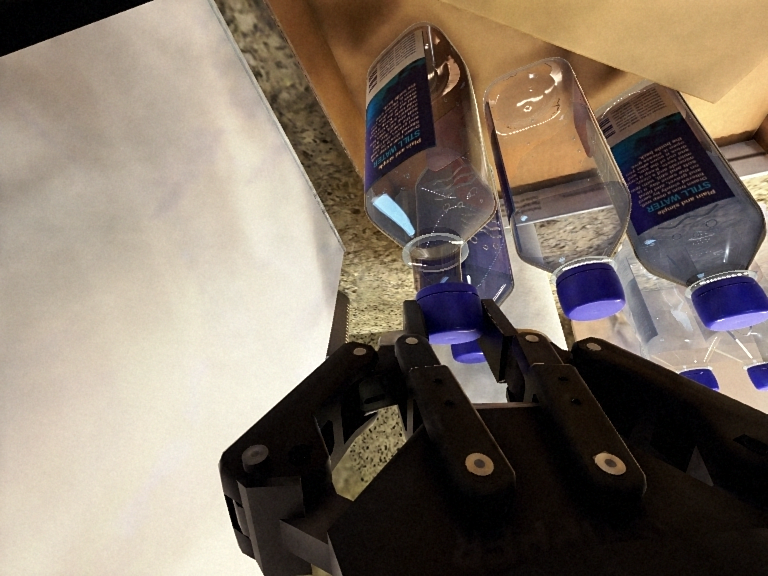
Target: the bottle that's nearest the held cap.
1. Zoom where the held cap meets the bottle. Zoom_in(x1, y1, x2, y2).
zoom_in(390, 250, 490, 350)
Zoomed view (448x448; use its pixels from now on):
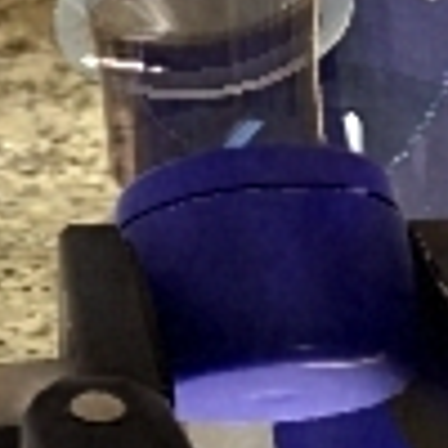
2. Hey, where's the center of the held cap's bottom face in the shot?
(251, 192)
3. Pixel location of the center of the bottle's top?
(216, 162)
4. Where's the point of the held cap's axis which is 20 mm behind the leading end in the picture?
(270, 378)
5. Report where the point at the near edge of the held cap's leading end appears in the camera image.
(247, 141)
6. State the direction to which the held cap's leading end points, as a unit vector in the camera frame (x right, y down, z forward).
[-0.03, -0.93, 0.36]
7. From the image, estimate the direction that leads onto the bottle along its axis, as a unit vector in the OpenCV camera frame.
[-0.01, -0.87, 0.48]
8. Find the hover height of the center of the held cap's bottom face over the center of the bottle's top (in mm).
4.2 mm
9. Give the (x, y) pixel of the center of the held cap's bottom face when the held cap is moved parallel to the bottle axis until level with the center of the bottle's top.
(247, 157)
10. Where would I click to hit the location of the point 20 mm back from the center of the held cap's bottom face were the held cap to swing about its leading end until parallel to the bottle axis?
(270, 370)
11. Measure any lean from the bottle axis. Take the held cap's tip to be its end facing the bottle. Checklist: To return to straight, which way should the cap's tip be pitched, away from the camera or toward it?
The tip should be pitched 7.8° away from the camera.
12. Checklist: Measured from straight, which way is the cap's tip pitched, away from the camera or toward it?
The tip is pitched 7.8° toward the camera.
